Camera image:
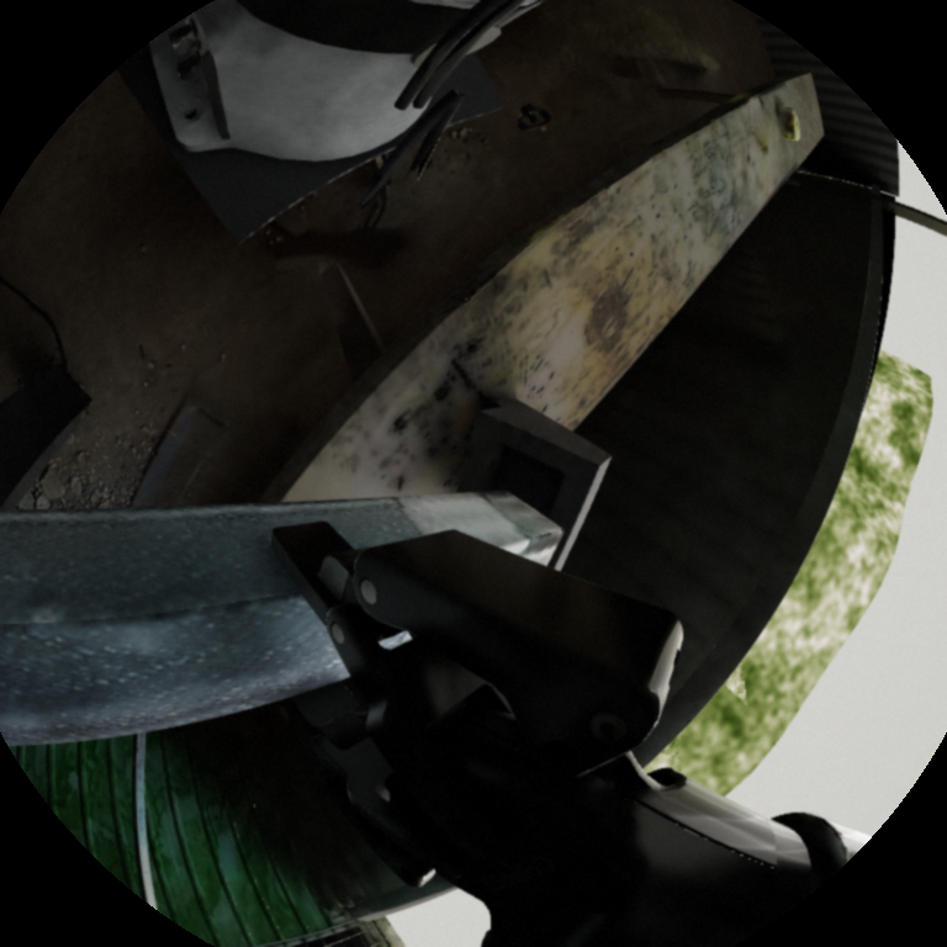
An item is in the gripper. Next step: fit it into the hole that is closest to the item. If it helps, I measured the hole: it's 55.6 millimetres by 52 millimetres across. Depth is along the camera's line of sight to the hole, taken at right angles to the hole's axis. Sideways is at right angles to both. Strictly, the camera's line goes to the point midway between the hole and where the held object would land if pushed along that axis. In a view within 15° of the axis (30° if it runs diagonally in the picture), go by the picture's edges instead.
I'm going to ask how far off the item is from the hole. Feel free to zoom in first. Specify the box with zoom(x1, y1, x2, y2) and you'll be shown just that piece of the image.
zoom(130, 340, 670, 880)
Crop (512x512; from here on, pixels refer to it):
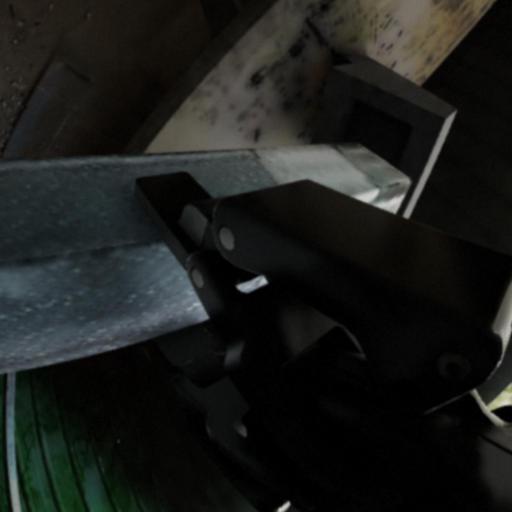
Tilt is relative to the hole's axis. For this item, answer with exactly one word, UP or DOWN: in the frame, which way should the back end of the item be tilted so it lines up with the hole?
DOWN
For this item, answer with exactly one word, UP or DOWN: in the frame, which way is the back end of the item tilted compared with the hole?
UP
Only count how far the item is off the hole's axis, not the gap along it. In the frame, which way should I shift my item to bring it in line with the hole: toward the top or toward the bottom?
top
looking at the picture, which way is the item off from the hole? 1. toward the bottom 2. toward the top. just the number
1
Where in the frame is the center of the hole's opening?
[367, 145]
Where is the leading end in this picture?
[366, 193]
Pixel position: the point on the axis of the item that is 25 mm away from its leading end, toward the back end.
[344, 200]
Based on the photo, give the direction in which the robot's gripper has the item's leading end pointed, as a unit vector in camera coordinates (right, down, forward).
[0.64, 0.00, 0.77]
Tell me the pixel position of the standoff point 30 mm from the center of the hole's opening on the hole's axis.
[346, 157]
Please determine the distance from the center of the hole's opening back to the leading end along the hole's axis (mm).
22.8
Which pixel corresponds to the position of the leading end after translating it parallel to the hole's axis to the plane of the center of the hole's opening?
[381, 181]
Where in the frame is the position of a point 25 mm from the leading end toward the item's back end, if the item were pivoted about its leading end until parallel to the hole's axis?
[347, 209]
